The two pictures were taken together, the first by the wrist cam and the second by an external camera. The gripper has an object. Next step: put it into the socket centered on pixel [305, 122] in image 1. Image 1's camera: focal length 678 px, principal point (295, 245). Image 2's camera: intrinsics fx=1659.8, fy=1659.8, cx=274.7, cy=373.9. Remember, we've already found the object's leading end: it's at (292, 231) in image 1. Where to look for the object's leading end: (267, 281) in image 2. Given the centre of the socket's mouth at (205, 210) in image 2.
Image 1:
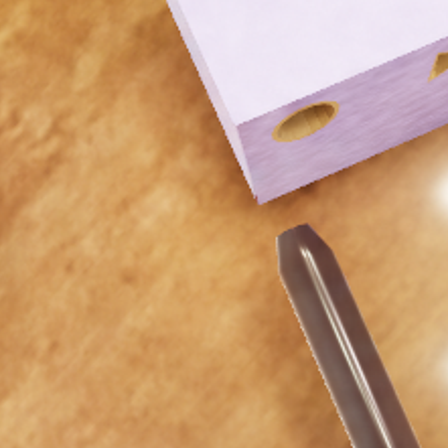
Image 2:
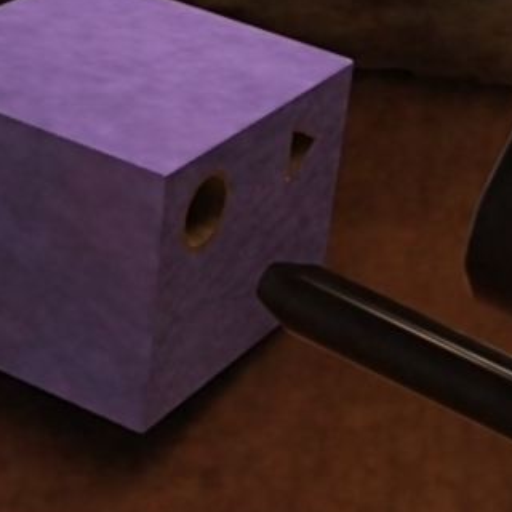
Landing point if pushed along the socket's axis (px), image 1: (253, 146)
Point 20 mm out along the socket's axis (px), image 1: (362, 238)
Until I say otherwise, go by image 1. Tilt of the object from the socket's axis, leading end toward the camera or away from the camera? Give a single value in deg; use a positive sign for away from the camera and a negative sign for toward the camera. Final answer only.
-4.0
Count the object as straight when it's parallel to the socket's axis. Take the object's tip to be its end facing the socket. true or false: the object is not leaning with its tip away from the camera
true
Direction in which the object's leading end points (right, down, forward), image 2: [-0.84, -0.42, 0.34]
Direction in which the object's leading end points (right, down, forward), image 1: [-0.40, -0.90, 0.16]
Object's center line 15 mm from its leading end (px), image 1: (333, 325)
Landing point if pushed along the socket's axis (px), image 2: (167, 241)
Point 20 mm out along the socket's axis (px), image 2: (342, 263)
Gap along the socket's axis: 14.6 mm
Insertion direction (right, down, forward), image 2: [-0.86, -0.36, 0.37]
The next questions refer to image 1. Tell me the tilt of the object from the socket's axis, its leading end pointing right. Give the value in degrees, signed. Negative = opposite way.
+1.0
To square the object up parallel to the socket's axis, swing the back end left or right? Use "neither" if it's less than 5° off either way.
neither
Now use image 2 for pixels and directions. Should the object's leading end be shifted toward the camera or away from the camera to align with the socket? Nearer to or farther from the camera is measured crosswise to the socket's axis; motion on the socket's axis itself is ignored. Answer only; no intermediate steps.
Away
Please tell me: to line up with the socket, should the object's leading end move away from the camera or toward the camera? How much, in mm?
Away, 7.0 mm
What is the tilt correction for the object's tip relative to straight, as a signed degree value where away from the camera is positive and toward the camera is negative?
+1.7°
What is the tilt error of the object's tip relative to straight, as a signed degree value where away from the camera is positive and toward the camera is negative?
-1.7°
